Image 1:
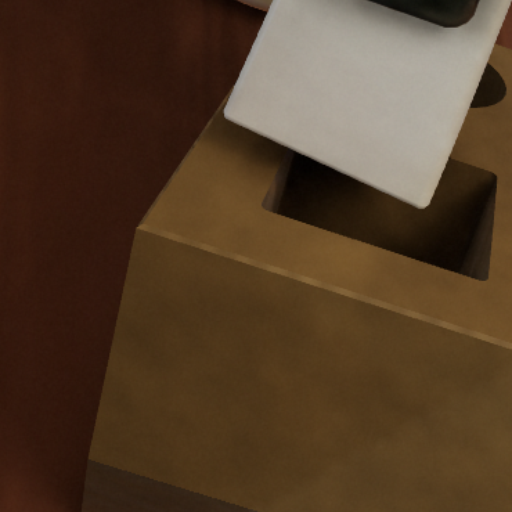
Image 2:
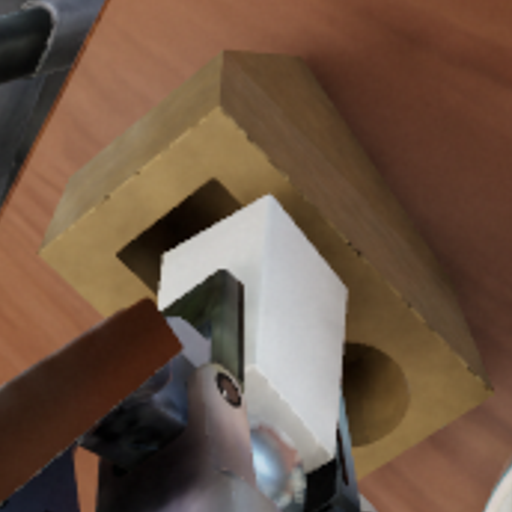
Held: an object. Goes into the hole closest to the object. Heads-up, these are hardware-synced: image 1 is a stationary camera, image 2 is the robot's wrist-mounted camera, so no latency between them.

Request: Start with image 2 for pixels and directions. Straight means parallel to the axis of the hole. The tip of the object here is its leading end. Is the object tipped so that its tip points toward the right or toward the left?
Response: Its tip points toward the right.
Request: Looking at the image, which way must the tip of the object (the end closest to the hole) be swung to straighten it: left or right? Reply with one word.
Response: left
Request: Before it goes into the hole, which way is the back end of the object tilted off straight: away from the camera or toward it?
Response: The back end is tilted 3° away from the camera.
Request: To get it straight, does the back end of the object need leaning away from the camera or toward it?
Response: Toward the camera
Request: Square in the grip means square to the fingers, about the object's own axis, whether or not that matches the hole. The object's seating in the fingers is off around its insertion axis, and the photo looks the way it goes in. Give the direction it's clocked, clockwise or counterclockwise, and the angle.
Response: clockwise, 5°
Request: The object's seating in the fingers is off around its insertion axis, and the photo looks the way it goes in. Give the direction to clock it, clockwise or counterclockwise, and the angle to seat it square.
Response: counterclockwise, 5°
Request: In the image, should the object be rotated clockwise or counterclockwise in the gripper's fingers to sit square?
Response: counterclockwise
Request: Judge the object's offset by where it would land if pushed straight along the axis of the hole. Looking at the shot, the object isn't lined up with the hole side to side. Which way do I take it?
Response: Left
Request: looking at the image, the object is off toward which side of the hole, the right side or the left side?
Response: the right side
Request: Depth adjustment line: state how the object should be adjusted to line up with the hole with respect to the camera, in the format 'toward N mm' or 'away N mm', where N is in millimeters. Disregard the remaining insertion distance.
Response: away 1.3 mm
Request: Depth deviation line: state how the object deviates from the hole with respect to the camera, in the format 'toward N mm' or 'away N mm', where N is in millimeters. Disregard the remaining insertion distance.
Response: toward 1.3 mm
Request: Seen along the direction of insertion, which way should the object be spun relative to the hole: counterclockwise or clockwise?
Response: It should be spun counterclockwise.
